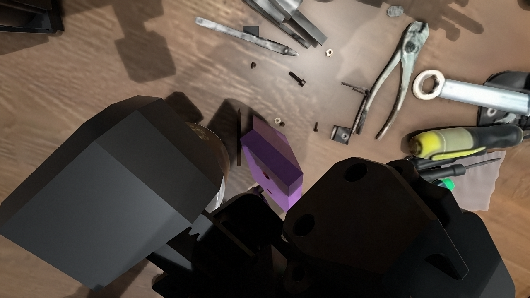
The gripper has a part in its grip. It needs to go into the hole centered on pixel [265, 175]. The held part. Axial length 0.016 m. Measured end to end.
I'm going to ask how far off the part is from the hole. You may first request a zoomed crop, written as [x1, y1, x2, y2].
[210, 140, 310, 240]
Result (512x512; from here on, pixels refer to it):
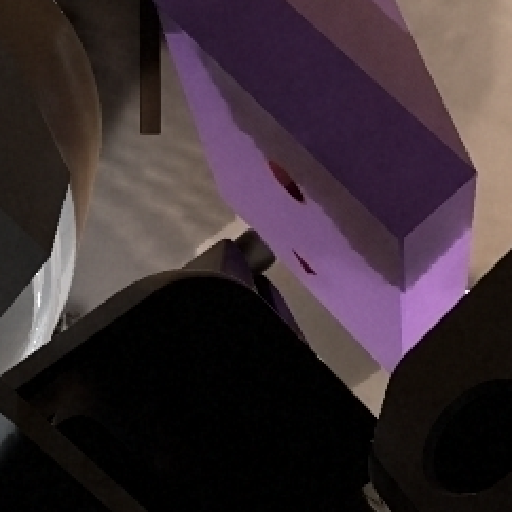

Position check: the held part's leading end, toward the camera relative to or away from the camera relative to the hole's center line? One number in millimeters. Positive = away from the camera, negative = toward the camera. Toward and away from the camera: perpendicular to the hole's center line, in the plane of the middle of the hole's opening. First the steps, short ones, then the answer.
Leading end at (264, 242), hole at (286, 181)
Gap along the axis ≈ 12.3 mm
Pushed straight in, it lands at (323, 192)
Its miss has a component of 21.4 px toward the camera
Scale that way ≈ 1.36 px/mm
Offset = 21.4 / 1.36 = 15.7 mm
Final answer: -15.7

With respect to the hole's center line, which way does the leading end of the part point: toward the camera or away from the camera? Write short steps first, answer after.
If it were straight, the part would be seen about 80° from end-on
It's seen about 93° from end-on
Its back end leans 93 - 80 = 13° away from the camera, so its leading end points toward the camera
Final answer: toward
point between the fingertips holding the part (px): (217, 277)
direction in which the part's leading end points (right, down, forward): [0.77, -0.64, 0.07]
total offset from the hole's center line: 16.6 mm
